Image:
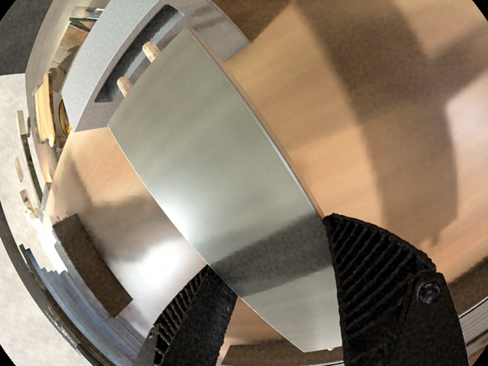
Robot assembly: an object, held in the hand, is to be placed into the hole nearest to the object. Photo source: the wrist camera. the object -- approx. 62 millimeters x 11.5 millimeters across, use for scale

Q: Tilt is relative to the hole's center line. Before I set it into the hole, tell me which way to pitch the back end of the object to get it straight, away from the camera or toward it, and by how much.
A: Toward the camera by 4.6°
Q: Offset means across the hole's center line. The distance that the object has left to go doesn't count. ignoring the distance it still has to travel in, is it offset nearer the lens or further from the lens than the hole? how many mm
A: nearer the lens, 3 mm
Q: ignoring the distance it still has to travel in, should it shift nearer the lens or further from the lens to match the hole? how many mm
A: further from the lens, 3 mm
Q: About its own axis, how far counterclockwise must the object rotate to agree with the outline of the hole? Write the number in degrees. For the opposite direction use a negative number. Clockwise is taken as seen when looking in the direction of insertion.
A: 0.5
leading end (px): [133, 62]
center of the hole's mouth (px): [131, 59]
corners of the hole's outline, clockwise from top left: [166, 3], [185, 14], [112, 102], [93, 102]
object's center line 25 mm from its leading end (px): [158, 100]
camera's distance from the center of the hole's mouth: 11.0 cm
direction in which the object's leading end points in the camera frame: [-0.57, -0.80, -0.17]
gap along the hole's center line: 6 mm
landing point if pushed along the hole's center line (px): [129, 55]
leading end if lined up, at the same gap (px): [135, 66]
